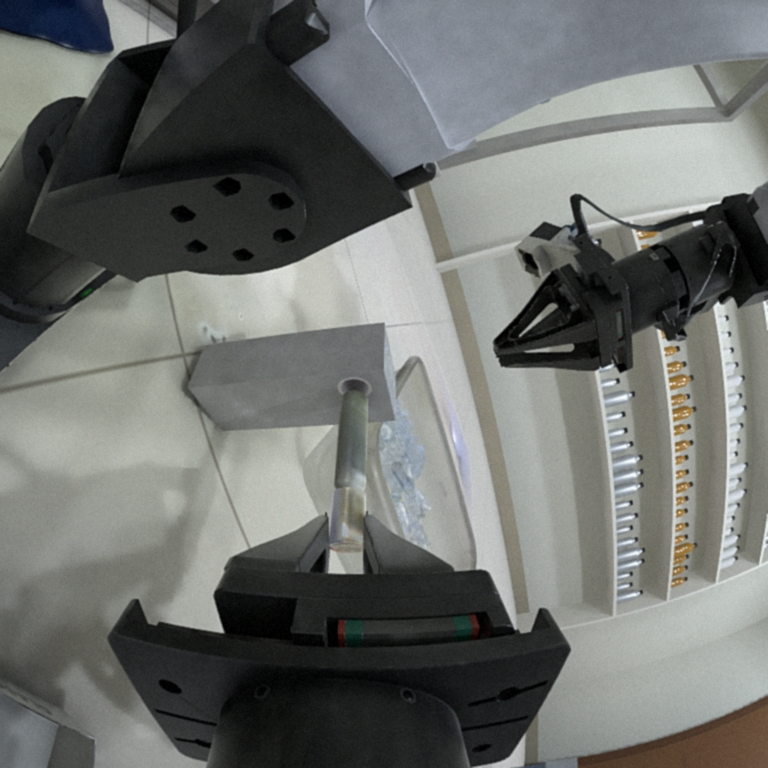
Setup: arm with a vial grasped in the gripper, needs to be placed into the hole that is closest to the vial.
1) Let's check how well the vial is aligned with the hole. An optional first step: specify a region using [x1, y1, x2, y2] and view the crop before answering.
[270, 370, 400, 500]
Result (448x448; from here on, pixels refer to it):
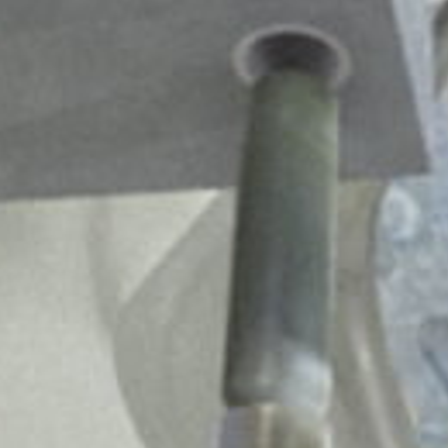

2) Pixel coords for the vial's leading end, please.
(291, 96)

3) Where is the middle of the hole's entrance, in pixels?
(292, 63)

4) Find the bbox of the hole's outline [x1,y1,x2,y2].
[243, 31, 340, 92]

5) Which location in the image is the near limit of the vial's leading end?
(293, 66)

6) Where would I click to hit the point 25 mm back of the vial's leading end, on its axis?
(283, 231)

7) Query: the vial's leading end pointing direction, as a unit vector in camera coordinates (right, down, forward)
[0.00, -0.75, 0.66]

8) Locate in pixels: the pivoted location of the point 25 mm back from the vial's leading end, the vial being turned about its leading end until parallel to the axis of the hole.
(281, 234)

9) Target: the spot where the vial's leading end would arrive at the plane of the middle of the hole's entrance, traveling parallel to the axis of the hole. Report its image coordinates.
(293, 71)

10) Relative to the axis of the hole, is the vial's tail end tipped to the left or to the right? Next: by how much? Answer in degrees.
1° right

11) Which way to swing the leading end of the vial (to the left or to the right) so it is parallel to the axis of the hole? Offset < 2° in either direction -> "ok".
ok
